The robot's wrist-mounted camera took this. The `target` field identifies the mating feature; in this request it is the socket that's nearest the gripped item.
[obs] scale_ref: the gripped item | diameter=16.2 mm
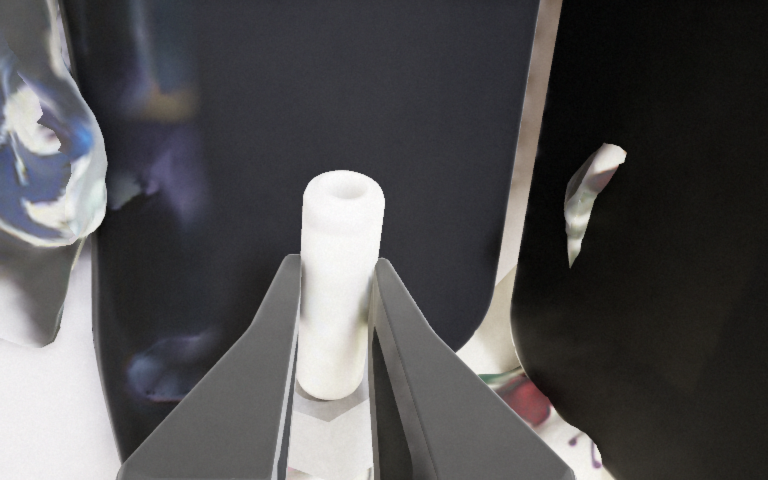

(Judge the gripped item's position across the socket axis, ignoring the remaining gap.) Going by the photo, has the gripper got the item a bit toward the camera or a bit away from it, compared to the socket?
A bit toward the camera, 4.6 mm.
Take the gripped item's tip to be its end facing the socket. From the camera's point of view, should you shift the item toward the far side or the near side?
The far side
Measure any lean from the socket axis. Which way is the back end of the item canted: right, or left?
It's canted right.
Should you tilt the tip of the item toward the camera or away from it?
toward
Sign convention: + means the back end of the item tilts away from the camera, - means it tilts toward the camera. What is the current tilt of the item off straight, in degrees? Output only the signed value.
-2
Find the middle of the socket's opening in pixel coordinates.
(326, 372)
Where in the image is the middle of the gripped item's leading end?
(328, 379)
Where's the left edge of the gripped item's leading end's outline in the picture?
(298, 381)
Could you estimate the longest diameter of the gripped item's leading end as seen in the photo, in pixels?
60
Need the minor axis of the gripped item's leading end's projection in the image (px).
46
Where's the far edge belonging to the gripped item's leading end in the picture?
(324, 356)
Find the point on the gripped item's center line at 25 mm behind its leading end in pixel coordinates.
(335, 305)
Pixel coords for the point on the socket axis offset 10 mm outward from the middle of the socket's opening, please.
(321, 344)
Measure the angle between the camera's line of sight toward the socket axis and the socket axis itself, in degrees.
42
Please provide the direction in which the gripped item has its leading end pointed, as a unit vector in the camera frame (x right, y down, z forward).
[-0.10, 0.76, 0.64]
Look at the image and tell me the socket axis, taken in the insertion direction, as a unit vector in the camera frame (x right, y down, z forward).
[0.08, 0.77, 0.63]
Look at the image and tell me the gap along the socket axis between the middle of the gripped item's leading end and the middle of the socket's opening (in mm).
2.5
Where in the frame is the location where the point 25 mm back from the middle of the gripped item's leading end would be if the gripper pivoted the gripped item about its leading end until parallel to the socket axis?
(315, 305)
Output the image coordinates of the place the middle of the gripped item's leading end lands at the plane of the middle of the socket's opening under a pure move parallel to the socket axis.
(330, 386)
